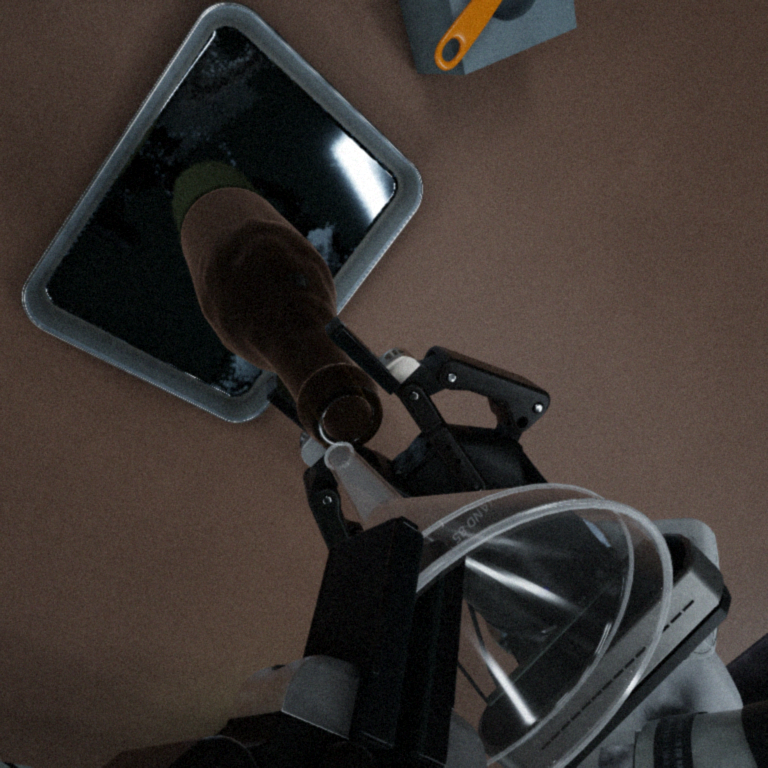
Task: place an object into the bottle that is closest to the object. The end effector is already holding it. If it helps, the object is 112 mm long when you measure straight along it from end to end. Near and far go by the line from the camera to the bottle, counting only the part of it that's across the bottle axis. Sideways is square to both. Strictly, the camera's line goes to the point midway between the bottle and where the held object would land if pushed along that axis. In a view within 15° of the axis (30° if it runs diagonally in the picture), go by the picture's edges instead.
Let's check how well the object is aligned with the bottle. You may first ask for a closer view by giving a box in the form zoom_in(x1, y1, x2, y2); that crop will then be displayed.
zoom_in(240, 360, 450, 570)
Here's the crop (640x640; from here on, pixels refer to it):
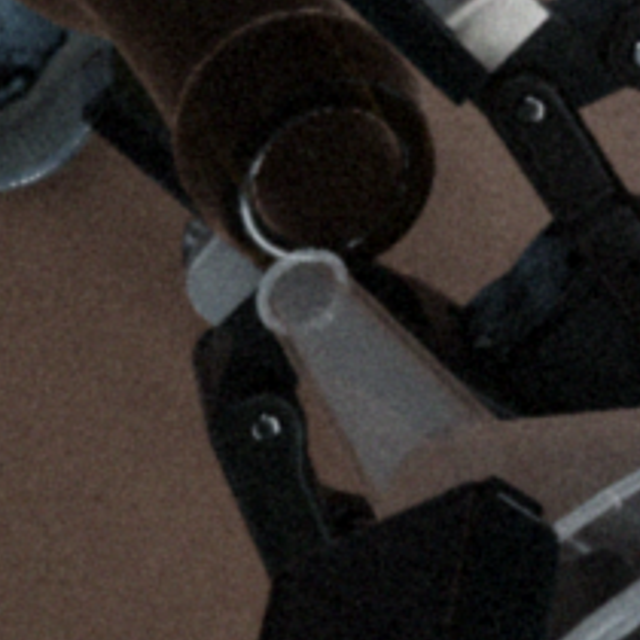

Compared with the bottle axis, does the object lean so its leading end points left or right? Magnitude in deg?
5° left

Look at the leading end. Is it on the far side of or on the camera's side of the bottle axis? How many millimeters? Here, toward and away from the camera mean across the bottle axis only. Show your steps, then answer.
Leading end at (300,289), bottle at (332,182)
Gap along the axis ≈ 3.6 mm
Pushed straight in, it lands at (292,274)
Its miss has a component of 58.9 px away from the camera
Scale that way ≈ 6.39 px/mm
Offset = 58.9 / 6.39 = 9.2 mm
So: 9.2 mm to the far side
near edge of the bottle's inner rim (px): (299,123)
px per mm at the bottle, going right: 8.0
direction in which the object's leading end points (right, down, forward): [-0.43, -0.38, 0.82]
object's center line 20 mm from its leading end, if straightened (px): (350,381)
